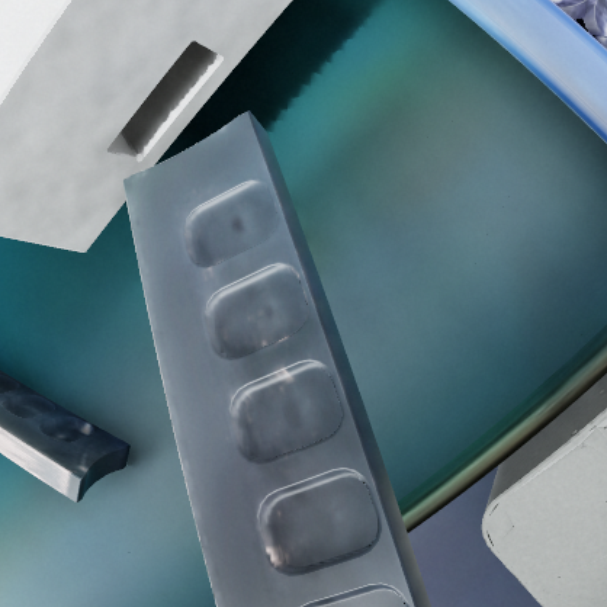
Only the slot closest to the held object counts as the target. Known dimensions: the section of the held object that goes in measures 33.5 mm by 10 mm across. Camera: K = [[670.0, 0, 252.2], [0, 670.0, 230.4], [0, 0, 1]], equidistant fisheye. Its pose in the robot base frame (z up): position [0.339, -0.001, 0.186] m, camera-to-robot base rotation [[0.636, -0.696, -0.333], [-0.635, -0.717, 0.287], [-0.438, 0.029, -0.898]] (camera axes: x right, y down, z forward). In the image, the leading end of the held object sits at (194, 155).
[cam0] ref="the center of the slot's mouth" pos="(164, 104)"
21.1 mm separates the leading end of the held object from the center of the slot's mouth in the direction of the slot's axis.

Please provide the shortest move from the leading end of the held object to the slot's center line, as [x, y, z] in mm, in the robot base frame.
[0.2, -0.8, -2.8]

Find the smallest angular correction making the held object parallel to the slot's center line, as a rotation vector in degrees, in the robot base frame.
[7, 4, 13]

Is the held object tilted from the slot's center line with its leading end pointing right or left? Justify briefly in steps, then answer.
Leading end at (194, 155)
50 mm back along its center line: (249, 356)
If it were straight, that would be at (313, 326)
The difference has a component of 69.6 px left
At about 5.33 px/mm, that's 69.6 / 5.33 = 13.1 mm
Its rear end leans asin(13.1 / 50) = 15° that way, so its leading end points right
Final answer: Right

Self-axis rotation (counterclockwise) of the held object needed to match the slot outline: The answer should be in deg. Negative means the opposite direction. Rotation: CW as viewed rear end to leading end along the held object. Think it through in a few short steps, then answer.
Across its leading end, its midline runs from (133, 188) to (258, 120)
Matched to the slot, that would run from (145, 195) to (247, 111)
So it's rolled about 15° clockwise
Final answer: 15

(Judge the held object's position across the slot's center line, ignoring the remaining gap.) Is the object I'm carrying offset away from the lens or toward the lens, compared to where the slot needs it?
It's offset toward the lens.

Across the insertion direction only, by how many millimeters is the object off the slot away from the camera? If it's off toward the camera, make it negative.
-2.6 mm

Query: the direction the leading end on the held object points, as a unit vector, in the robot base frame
[0.23, 0.89, -0.38]

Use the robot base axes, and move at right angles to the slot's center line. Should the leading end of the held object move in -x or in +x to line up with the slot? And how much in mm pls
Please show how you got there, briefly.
Move right ≈ 1.3 mm, along [0.92, -0.11, -0.38]
Move away from the camera ≈ 2.6 mm, along [-0.39, -0.25, -0.89]
x: 1.3 × 0.92 + 2.6 × -0.39 = 0.2 mm
Final answer: 0.2 mm +x
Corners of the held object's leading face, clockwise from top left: (121, 179), (248, 108), (267, 132), (145, 197)
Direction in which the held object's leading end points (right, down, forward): [-0.25, -0.81, 0.53]
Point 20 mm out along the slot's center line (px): (200, 154)
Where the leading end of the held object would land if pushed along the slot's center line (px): (156, 101)
